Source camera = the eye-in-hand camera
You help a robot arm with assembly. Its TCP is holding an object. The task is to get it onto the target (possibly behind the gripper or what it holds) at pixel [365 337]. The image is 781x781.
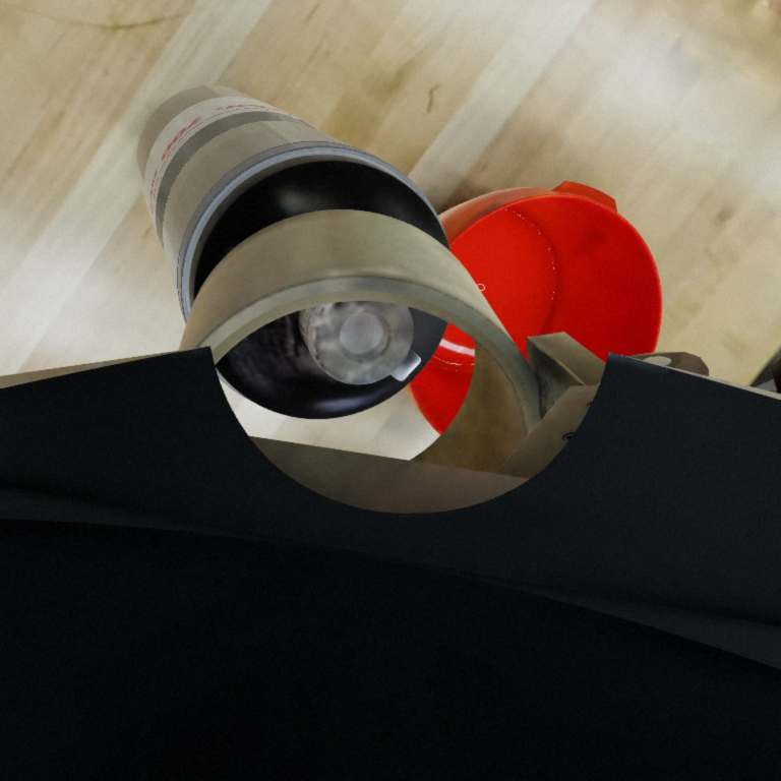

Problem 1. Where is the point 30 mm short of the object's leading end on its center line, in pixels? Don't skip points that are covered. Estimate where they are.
(351, 424)
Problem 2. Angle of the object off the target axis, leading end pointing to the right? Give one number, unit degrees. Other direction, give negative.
11
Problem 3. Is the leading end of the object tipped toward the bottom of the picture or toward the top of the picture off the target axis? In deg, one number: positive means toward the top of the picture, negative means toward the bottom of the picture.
1
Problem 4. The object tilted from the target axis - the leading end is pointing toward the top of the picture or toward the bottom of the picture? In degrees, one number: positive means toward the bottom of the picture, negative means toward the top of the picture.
-1
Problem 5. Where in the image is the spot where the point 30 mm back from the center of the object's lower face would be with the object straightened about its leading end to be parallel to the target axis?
(382, 419)
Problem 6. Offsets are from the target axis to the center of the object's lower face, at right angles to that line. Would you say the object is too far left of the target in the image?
Yes
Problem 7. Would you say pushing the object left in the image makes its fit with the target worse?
Yes
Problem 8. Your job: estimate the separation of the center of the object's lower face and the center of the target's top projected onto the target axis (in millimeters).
11 mm
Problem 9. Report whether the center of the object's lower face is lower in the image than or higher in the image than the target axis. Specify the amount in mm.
Lower, 1 mm
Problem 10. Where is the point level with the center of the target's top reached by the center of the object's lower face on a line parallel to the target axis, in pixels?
(328, 344)
